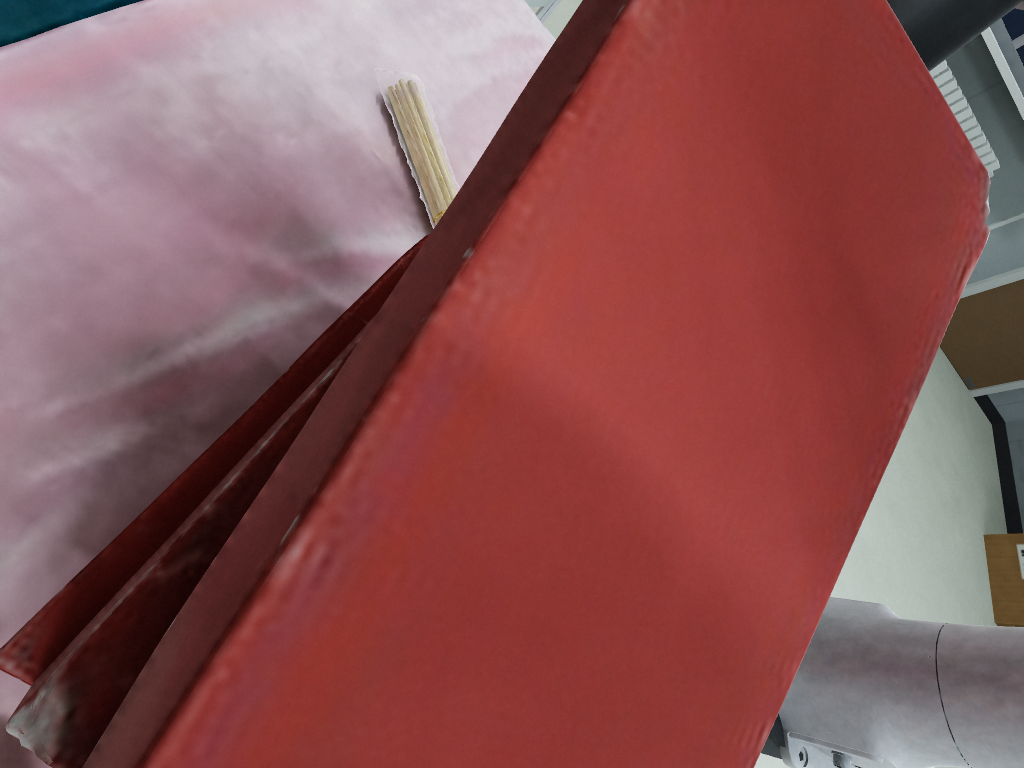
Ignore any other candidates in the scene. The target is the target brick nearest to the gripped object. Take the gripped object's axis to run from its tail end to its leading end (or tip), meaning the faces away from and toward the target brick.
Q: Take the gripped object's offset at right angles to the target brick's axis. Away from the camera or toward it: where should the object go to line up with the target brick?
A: Away from it

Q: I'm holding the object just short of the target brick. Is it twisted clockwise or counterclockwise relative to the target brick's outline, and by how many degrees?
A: Counterclockwise, 11 degrees.

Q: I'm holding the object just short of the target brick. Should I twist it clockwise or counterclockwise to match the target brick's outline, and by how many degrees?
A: Clockwise, 11 degrees.

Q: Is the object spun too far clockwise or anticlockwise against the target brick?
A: anticlockwise

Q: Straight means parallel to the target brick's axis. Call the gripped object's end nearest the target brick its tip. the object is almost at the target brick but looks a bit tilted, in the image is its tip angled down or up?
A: its tip is angled up.

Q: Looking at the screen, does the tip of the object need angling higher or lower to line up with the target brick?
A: Lower

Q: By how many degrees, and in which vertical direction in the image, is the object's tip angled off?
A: 17° up

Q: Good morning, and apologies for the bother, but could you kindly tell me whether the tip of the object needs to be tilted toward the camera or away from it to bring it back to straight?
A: Toward
